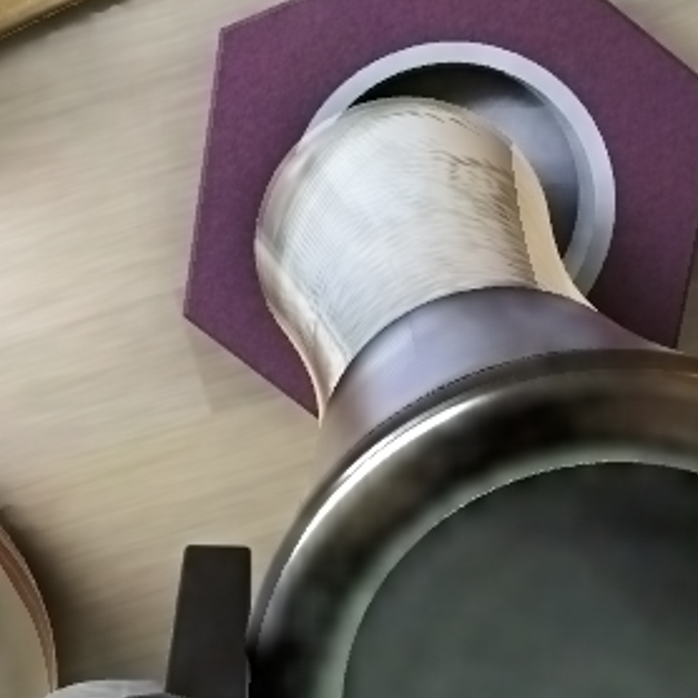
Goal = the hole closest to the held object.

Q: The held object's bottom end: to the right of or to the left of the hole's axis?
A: Left

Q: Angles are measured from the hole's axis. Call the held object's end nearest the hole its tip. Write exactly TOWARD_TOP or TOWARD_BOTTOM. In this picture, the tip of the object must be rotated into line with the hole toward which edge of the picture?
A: TOWARD_BOTTOM

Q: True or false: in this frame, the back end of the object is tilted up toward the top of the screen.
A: False

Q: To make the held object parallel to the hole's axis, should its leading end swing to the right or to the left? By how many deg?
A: 0.6 degrees right

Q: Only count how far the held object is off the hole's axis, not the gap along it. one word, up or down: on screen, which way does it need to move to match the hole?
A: up

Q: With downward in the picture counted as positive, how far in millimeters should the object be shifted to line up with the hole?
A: -5.9 mm

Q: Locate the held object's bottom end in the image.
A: [401, 244]

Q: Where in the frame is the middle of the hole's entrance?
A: [449, 209]

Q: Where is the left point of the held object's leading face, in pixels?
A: [253, 243]

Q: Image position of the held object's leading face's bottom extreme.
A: [397, 384]

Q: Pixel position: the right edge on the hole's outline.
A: [596, 210]

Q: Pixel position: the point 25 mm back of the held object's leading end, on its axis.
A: [414, 272]

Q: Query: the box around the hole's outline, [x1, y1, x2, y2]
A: [305, 62, 595, 351]

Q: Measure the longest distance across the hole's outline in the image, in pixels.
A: 293

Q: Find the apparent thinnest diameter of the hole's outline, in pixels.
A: 285

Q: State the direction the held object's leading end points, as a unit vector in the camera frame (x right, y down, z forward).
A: [0.02, -0.28, 0.96]

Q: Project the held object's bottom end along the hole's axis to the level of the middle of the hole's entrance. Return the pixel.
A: [397, 236]

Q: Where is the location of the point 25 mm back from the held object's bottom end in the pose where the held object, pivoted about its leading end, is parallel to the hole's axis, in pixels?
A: [412, 263]
